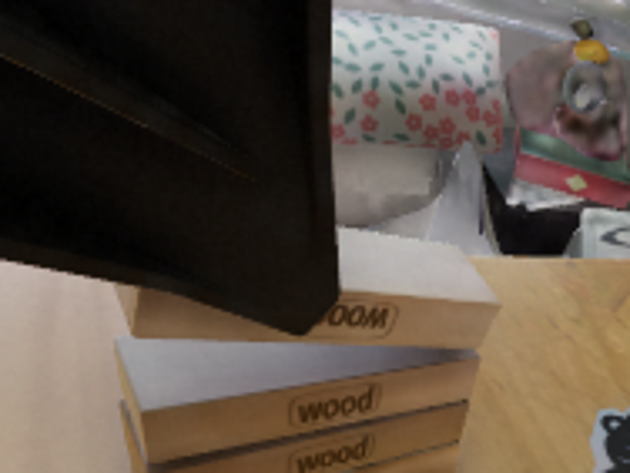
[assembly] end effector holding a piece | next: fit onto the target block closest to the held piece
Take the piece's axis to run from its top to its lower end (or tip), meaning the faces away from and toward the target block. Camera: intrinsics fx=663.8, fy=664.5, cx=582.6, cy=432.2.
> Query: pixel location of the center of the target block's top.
(317, 347)

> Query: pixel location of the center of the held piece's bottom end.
(318, 309)

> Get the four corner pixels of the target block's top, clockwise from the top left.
(108, 334), (439, 301), (485, 357), (138, 414)

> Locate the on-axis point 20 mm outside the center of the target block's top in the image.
(323, 272)

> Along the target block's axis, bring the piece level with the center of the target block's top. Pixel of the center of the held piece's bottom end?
(316, 346)

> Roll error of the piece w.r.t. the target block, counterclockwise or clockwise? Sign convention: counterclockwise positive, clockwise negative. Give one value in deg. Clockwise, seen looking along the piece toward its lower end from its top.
-0.1

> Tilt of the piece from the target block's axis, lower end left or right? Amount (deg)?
Left, 12.0°

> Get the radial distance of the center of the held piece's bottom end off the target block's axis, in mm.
0.5 mm
